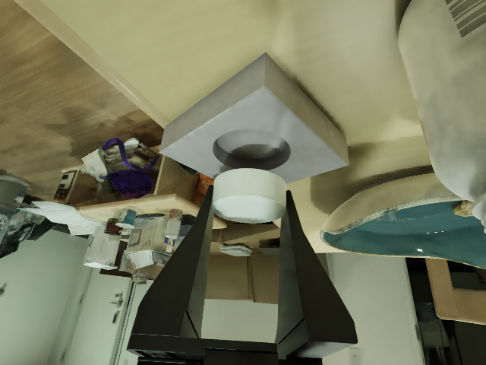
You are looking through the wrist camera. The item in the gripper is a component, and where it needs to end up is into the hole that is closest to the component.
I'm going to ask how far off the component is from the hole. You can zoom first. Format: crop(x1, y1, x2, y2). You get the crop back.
crop(170, 70, 340, 240)
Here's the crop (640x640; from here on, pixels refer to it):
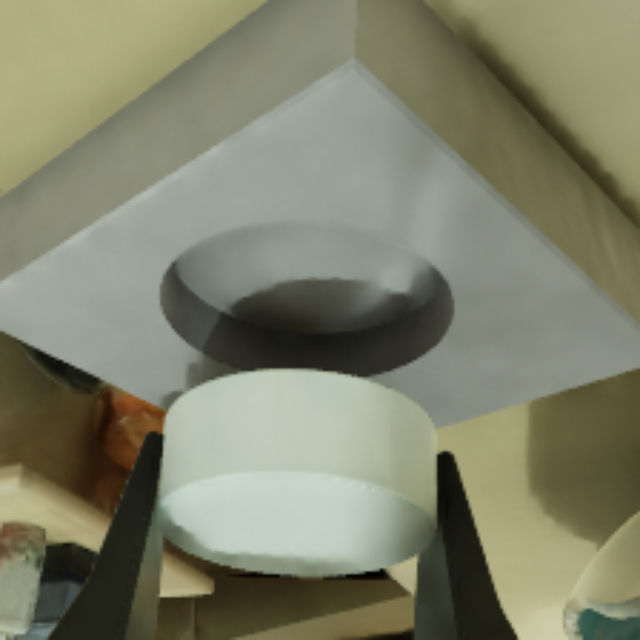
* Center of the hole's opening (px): (305, 312)
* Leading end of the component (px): (299, 435)
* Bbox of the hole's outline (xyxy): [160, 221, 453, 381]
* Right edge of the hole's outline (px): (452, 321)
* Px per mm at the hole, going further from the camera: 3.4
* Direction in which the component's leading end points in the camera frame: [0.06, -0.89, 0.45]
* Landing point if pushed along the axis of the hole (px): (304, 353)
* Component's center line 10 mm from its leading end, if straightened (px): (295, 492)
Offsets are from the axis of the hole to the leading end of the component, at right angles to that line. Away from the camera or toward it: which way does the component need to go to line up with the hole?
toward
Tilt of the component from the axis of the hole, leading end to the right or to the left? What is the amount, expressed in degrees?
Left, 1°
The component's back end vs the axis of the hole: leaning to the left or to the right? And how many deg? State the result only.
Right, 1°
